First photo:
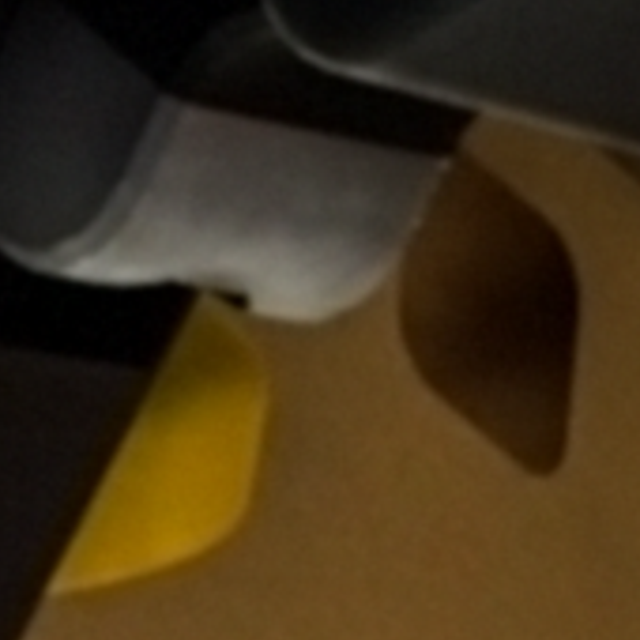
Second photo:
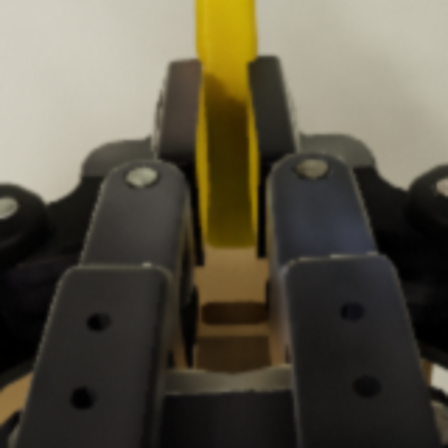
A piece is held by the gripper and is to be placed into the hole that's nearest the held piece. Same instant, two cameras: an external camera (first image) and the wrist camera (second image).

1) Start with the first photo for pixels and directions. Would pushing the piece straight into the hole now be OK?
Not yet. Twist the piece 6° counterclockwise, as seen from its rear end. Then push it straight in.
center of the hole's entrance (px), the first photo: x=487, y=304
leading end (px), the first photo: x=211, y=386
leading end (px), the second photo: x=234, y=244
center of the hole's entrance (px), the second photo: x=234, y=312
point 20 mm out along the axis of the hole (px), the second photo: x=233, y=221
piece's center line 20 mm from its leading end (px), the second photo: x=230, y=148
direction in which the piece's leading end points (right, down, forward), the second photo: [0.04, 0.98, 0.18]
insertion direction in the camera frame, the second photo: [0.02, 0.99, 0.16]
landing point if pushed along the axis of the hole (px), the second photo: x=235, y=312
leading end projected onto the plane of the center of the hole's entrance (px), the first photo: x=485, y=308
